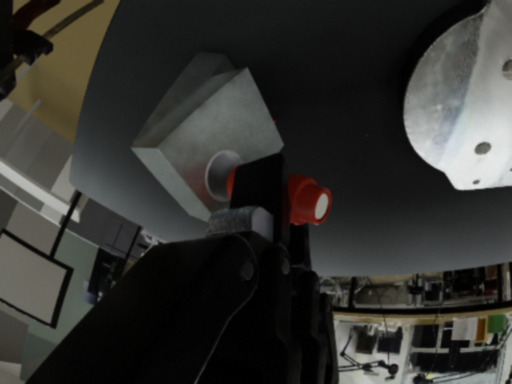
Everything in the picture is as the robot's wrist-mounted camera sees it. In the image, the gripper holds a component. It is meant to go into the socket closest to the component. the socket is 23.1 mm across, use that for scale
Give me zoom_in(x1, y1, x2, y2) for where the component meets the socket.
zoom_in(180, 80, 370, 270)
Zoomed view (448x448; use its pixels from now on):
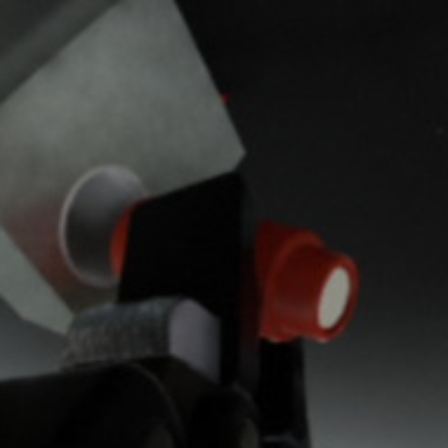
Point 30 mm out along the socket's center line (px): (224, 246)
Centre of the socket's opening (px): (108, 226)
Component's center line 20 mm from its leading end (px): (220, 265)
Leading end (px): (145, 243)
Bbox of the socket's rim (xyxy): [64, 170, 147, 280]
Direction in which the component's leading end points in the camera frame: [-0.71, -0.22, 0.67]

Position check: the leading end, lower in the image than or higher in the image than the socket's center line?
Lower

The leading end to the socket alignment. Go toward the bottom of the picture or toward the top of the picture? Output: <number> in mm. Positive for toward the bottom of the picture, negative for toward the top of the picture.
-2
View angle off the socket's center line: 42 degrees
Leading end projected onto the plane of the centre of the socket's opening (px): (116, 237)
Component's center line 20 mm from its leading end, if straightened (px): (225, 258)

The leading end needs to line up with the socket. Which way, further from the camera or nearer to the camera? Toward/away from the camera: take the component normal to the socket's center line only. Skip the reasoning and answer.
Nearer

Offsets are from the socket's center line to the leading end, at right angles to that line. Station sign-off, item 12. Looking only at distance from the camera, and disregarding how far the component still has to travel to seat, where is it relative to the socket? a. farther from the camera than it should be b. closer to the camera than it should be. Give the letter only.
a
